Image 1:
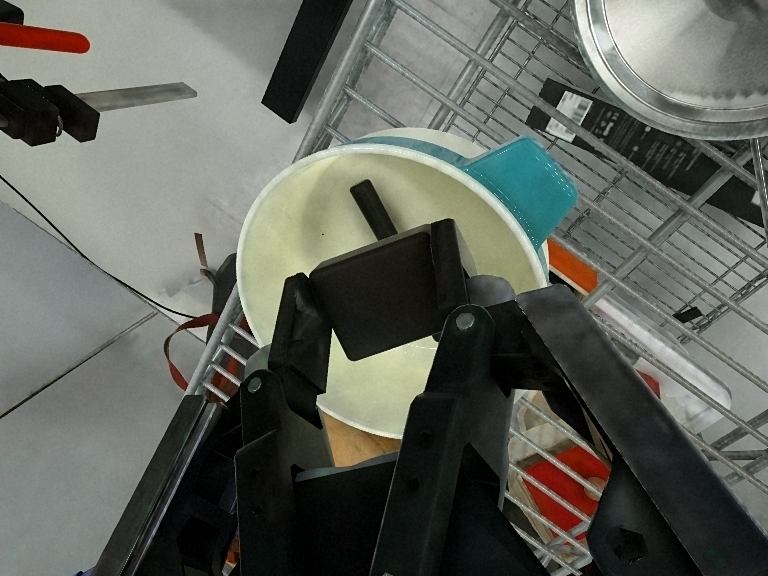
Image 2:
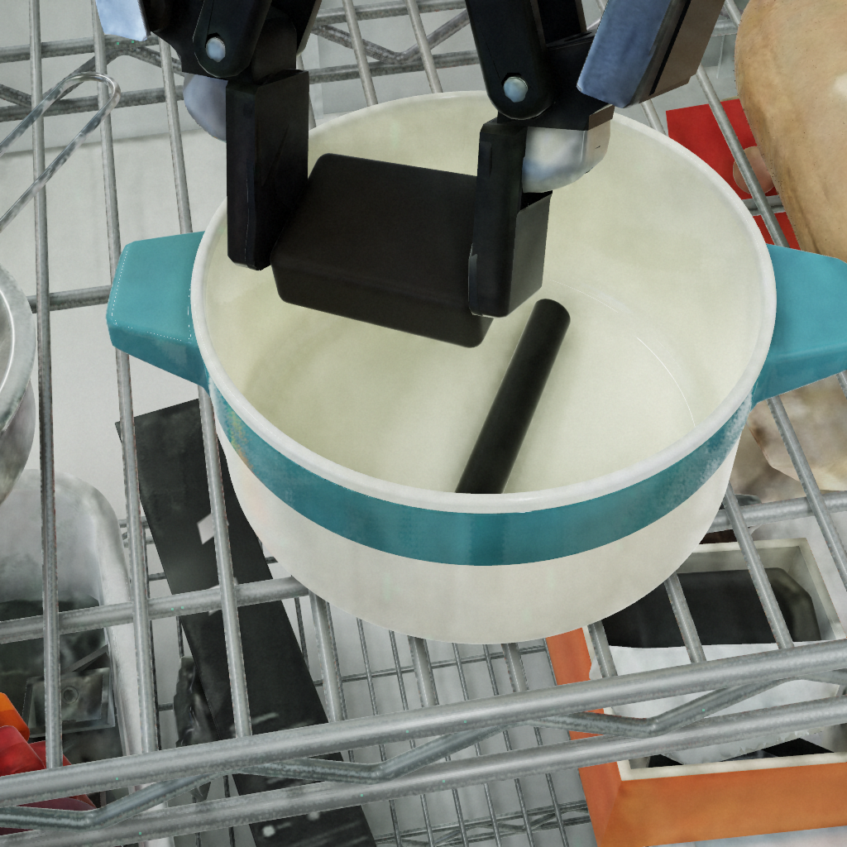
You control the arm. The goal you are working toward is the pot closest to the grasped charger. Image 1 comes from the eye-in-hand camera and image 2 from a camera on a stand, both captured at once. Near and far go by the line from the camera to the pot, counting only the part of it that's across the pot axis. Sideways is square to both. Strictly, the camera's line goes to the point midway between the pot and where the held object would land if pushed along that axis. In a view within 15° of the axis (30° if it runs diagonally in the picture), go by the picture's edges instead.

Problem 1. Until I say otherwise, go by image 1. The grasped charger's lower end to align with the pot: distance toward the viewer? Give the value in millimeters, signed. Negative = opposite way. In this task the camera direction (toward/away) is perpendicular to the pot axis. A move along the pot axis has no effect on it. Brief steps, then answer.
Image 1: leading end at (395, 285), pot at (377, 312)
Image 2: leading end at (403, 269), pot at (484, 271)
Let g be the gap along the axis, d the offset away from image 1's camera, and s the offset to the right in image 1
s ≈ -0.5 mm
In image 1 it looks -11.6 mm out along the axis: 0.58 g + 0.81 d = -11.6
In image 2 it looks -16.9 mm across the axis (right is positive): 0.97 d - 0.23 s = -16.9
Solving: g = 4.5 mm, d = -17.5 mm
Answer: -17.5
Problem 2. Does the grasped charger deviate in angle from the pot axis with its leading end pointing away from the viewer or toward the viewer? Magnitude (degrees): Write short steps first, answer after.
Leading end at (395, 285)
10 mm back along its center line: (387, 295)
If it were straight, that would be at (386, 297)
The difference has a component of 2.3 px toward the viewer
At about 2.48 px/mm, that's 2.3 / 2.48 = 0.9 mm
Its tail end leans asin(0.9 / 10) = 5° that way, so its leading end points away from the viewer
Answer: away, 5°
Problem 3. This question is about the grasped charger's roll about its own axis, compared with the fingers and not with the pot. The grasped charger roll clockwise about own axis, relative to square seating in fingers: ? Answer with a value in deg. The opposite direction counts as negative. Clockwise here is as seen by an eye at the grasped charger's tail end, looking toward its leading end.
-1
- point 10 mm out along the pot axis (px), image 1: (368, 326)
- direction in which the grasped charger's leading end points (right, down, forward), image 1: [0.27, -0.37, 0.89]
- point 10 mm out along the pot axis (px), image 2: (484, 237)
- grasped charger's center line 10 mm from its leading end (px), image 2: (397, 235)
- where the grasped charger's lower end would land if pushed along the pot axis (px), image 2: (403, 285)
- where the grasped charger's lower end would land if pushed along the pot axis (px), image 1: (398, 279)
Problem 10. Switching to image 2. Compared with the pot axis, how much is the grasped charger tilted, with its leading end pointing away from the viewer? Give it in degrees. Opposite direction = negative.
1
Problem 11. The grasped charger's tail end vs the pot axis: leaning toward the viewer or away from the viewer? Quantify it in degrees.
toward, 1°
